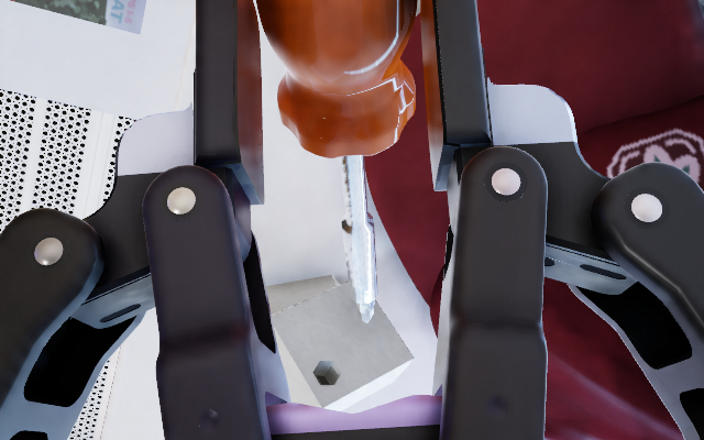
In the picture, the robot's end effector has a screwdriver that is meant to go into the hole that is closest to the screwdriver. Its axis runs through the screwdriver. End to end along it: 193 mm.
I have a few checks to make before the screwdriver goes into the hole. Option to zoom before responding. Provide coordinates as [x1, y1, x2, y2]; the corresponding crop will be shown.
[250, 250, 430, 430]
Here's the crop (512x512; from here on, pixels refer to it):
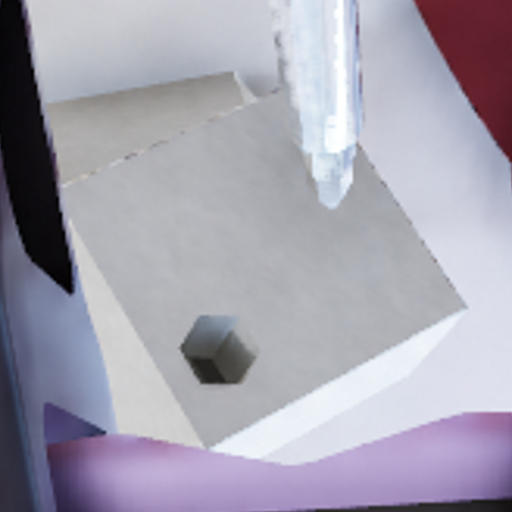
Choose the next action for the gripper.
Swing the screwdriver's rear end 20° to the right, pivoting on its leading end. Shift the screwdriver 9 mm to the left and 13 mm toward the bottom of the picture. Then guide it straight in.
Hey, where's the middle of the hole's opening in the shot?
(220, 349)
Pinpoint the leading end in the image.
(331, 203)
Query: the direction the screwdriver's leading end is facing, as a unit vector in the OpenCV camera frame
[0.06, 0.55, 0.83]
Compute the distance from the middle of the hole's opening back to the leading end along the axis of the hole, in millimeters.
17
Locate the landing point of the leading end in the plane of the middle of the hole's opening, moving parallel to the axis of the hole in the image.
(290, 261)
